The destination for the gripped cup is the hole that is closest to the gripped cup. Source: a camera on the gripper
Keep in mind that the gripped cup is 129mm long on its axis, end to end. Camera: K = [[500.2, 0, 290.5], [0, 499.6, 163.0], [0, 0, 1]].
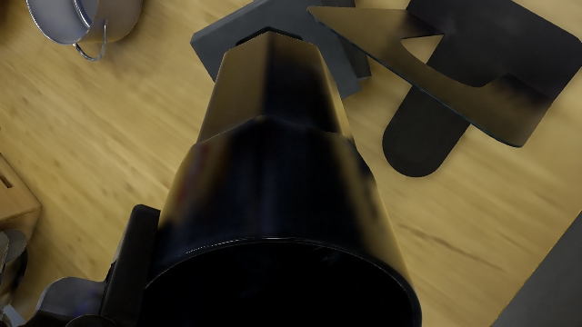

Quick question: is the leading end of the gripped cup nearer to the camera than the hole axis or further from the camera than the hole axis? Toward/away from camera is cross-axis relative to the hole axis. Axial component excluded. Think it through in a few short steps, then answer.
Leading end at [274, 86], hole at [271, 70]
Gap along the axis ≈ 104.6 mm
Pushed straight in, it lands at [269, 29]
Its miss has a component of 41.1 px nearer to the camera
Scale that way ≈ 1.5 px/mm
Offset = 41.1 / 1.5 = 27.4 mm
Answer: nearer
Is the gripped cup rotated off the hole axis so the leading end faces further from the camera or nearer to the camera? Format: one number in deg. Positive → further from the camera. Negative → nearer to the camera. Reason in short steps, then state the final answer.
Leading end at [274, 86]
50 mm back along its center line: [274, 153]
If it were straight, that would be at [278, 134]
The difference has a component of 19.3 px further from the camera
At about 2.35 px/mm, that's 19.3 / 2.35 = 8.2 mm
Its back end leans asin(8.2 / 50) = 9° that way, so its leading end points nearer to the camera
Answer: -9
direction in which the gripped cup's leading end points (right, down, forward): [-0.02, -0.63, 0.78]
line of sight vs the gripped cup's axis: 30°
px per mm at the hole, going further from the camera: 1.4
